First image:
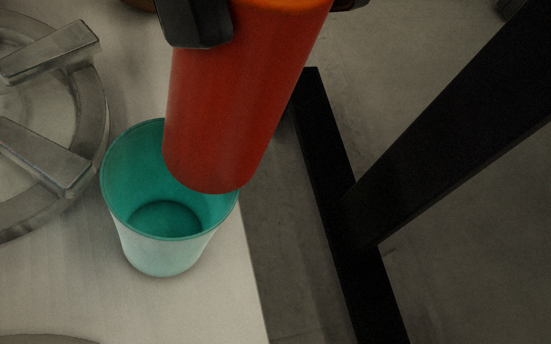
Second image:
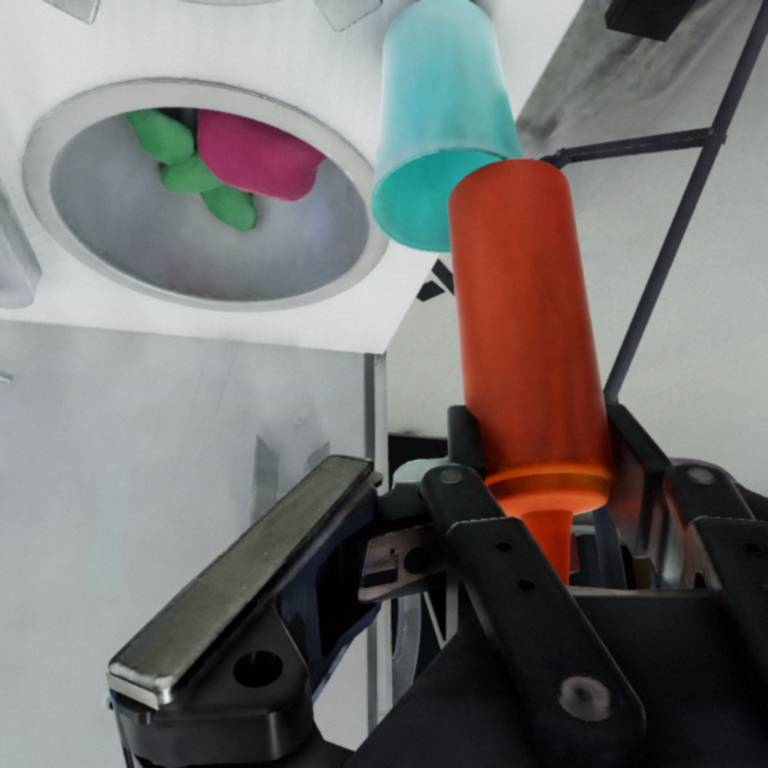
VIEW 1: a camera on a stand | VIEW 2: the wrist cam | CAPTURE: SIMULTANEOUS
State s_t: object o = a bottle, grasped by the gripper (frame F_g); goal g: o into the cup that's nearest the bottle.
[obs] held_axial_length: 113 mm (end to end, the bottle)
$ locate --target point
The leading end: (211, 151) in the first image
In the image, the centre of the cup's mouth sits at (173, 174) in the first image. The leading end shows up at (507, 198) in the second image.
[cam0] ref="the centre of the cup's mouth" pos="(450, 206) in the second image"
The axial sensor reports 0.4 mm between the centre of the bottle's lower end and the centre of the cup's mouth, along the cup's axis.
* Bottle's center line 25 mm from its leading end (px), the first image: (222, 114)
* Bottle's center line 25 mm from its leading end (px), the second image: (516, 270)
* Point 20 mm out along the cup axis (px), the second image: (454, 262)
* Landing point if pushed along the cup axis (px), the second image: (507, 197)
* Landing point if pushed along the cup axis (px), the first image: (211, 152)
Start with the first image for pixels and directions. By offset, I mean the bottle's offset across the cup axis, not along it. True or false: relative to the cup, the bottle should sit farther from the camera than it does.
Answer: False
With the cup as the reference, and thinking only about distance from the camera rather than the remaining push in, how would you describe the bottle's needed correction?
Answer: Closer to the camera
